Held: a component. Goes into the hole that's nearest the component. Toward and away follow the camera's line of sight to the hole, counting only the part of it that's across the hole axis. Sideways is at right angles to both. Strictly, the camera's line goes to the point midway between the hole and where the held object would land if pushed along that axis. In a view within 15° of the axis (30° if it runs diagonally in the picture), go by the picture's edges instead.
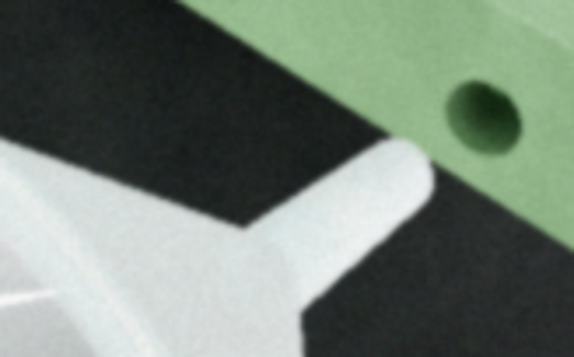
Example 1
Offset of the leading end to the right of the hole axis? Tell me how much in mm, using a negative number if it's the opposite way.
-3.0

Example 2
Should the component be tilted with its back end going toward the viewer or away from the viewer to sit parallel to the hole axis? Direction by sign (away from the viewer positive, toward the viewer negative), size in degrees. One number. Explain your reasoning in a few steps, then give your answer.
If it were straight, the component would be seen about 42° from end-on
It's seen about 30° from end-on
Its back end leans 42 - 30 = 12° toward the viewer, so its leading end points away from the viewer
Final answer: 12

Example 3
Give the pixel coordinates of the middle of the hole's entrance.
[482, 118]

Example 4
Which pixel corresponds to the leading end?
[398, 174]

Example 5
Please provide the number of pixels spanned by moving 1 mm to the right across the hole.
6.8

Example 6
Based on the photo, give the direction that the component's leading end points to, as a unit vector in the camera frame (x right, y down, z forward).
[0.47, -0.14, 0.87]

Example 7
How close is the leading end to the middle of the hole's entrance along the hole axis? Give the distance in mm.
22.2 mm

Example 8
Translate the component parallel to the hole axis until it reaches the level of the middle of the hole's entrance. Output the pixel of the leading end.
[468, 104]
